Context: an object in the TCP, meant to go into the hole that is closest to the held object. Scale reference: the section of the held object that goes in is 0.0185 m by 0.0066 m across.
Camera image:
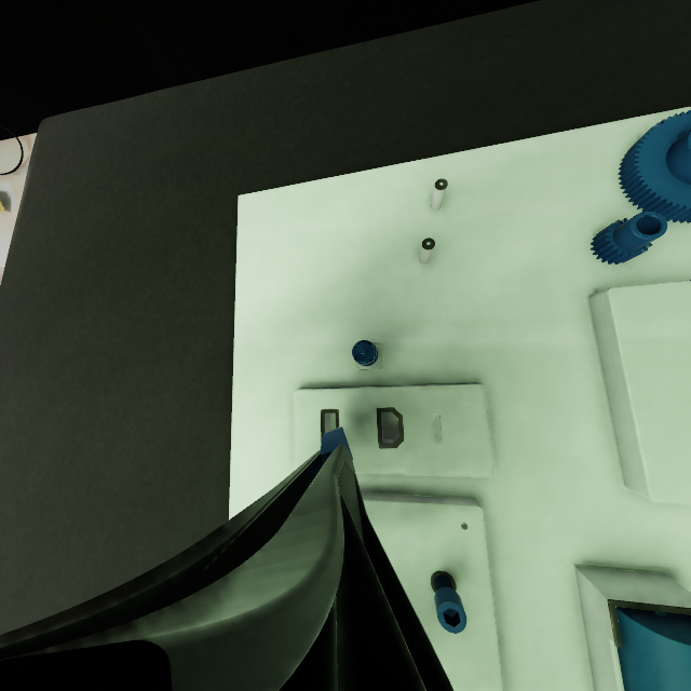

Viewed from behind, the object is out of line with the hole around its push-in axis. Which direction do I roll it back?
Clockwise
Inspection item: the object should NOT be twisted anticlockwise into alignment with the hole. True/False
True
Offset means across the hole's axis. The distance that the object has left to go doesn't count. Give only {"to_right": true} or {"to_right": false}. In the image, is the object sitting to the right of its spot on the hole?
{"to_right": true}
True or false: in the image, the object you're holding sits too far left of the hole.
False
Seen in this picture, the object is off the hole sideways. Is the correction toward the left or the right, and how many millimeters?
Toward the left, 10.2 mm
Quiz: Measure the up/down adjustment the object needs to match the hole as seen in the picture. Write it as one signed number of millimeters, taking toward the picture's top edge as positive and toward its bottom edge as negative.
+5.5 mm
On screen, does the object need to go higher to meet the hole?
Yes
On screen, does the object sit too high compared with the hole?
No
